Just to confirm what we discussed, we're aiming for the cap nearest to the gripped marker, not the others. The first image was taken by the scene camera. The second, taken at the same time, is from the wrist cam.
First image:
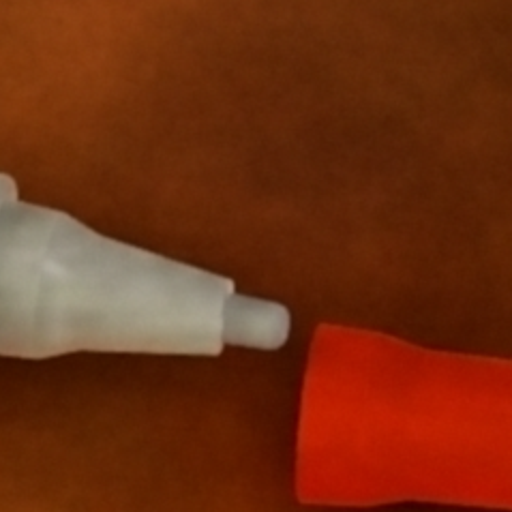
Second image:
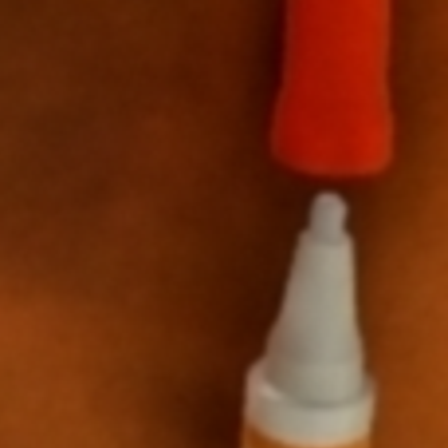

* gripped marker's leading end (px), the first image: (287,329)
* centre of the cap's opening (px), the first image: (310,413)
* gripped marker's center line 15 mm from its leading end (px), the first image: (102,295)
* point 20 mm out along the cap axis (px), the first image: (69,386)
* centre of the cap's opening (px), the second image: (331,153)
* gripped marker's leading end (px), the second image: (329,196)
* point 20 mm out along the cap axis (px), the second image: (321,297)
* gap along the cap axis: 1.7 mm
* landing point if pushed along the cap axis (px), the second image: (330,182)
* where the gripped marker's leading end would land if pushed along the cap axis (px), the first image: (309,331)
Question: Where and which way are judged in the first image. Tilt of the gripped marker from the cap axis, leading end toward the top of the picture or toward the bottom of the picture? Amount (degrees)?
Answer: down, 4 degrees
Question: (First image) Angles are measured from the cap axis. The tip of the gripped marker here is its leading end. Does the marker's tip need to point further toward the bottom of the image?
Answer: No
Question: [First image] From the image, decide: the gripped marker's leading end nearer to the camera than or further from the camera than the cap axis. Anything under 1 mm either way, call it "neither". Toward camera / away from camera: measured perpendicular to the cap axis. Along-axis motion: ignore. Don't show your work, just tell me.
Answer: nearer
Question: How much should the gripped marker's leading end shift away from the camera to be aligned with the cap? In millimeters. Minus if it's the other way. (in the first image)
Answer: 7.1
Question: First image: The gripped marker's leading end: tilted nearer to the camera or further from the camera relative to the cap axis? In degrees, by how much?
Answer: further, 2 degrees
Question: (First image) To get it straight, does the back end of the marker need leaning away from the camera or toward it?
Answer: Away from the camera
